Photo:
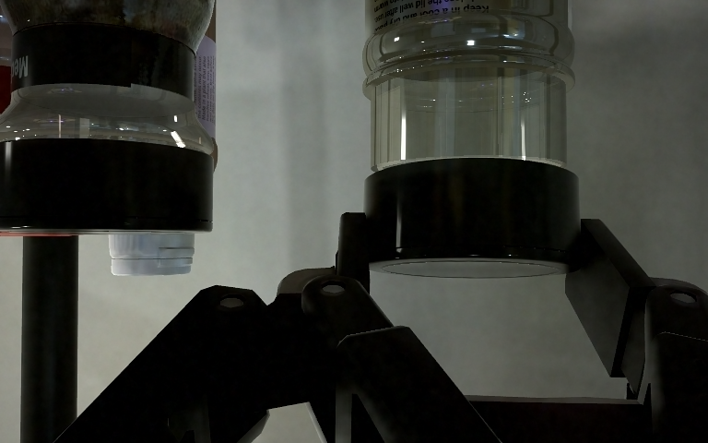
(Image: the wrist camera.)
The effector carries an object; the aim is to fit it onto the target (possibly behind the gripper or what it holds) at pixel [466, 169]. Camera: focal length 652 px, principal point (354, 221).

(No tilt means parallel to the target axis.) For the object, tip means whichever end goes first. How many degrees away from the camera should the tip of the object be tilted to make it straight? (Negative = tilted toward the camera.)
-7°
